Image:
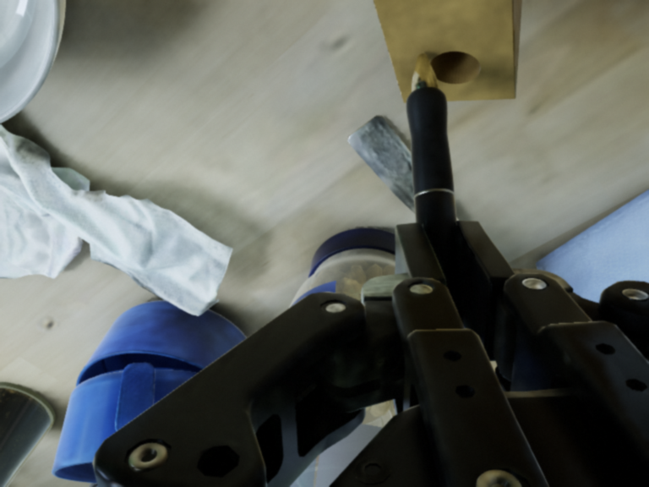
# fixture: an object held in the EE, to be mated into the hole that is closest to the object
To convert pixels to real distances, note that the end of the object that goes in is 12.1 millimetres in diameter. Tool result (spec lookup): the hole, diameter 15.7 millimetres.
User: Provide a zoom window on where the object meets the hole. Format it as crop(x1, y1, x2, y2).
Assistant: crop(310, 0, 550, 240)
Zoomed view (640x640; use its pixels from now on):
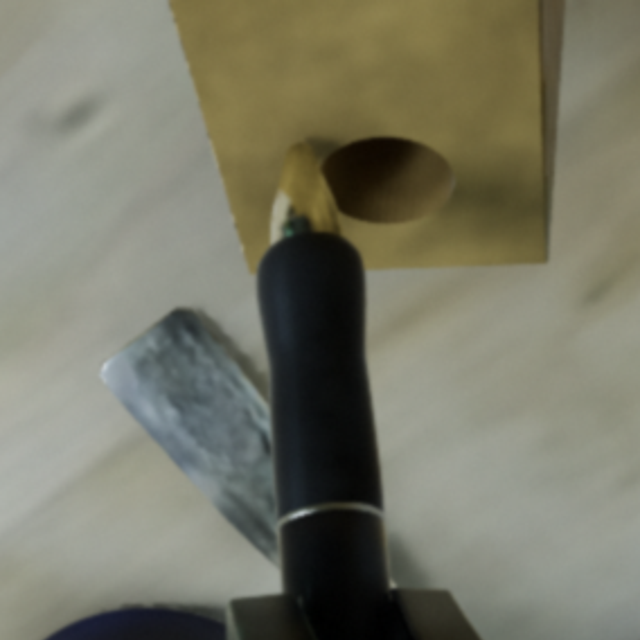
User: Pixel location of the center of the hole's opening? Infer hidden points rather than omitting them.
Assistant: (385, 182)
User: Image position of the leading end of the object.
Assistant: (299, 148)
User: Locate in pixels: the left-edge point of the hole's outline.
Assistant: (318, 176)
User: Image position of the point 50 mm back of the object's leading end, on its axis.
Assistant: (333, 556)
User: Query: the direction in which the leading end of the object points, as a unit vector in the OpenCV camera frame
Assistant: [-0.02, -0.95, 0.30]
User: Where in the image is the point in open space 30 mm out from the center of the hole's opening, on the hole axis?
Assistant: (361, 402)
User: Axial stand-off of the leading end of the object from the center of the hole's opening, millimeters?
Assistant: 1 mm
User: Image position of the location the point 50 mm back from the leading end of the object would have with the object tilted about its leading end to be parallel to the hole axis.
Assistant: (246, 537)
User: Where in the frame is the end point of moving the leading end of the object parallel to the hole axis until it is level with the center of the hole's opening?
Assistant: (300, 140)
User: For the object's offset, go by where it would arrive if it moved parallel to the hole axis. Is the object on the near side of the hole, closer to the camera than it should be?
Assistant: Yes
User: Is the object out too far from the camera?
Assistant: No
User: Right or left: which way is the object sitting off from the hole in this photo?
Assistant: left
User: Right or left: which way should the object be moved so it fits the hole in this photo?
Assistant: right
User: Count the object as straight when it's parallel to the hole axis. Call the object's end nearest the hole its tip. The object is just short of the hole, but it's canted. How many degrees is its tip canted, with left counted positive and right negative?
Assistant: +11°
